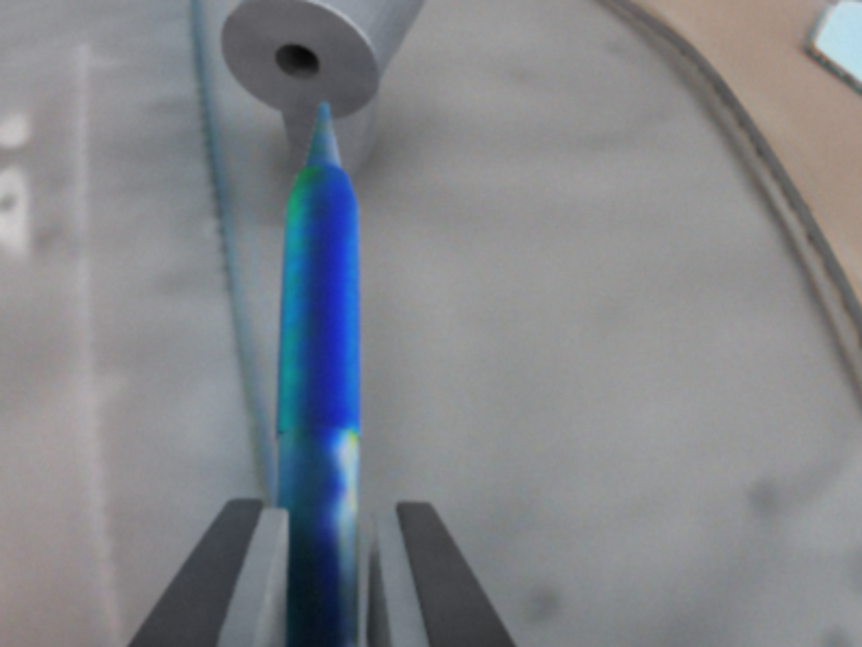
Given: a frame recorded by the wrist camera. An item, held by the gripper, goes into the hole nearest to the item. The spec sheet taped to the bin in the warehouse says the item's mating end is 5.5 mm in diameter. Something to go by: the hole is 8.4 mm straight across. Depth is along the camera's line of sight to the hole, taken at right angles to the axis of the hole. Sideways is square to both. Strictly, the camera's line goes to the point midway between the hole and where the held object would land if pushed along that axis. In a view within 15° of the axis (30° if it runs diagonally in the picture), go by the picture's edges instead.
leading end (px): [323, 104]
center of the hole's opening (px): [297, 61]
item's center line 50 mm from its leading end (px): [319, 354]
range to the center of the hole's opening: 13.6 cm
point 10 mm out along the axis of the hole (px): [276, 94]
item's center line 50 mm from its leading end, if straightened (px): [203, 336]
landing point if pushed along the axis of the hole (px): [339, 77]
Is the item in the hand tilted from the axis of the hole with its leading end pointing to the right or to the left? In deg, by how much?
left, 17.9°
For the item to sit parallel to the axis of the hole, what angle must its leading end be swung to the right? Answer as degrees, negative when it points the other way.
+17.9
